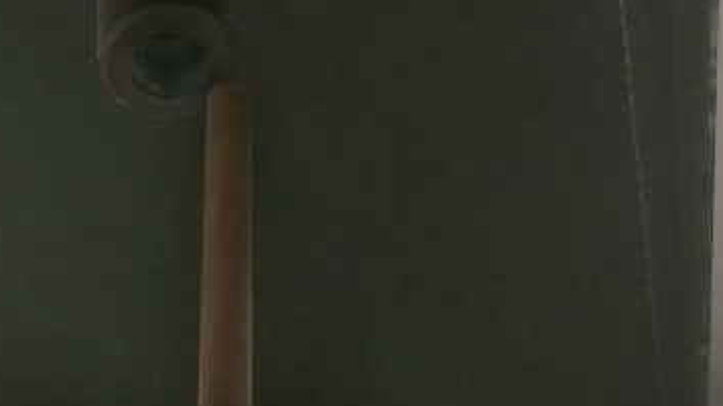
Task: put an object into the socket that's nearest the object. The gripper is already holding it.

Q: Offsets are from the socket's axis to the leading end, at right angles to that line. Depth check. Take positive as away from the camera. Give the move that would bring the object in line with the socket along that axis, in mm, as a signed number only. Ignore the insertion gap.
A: -1.0
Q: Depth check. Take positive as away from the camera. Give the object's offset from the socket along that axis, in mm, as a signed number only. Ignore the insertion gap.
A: +1.0
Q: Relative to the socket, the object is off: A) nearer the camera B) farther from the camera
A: B
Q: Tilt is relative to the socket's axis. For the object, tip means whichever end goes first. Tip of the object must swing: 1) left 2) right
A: 1
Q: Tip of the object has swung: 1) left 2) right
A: 2
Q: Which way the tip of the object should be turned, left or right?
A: It should be turned to the left.
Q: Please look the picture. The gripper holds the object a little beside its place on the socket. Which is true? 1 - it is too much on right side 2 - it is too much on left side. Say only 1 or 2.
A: 1
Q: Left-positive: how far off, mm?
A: -3.2 mm
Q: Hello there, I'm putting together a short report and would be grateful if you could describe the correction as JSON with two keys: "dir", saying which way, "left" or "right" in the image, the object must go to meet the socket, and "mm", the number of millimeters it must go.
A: {"dir": "left", "mm": 3.2}
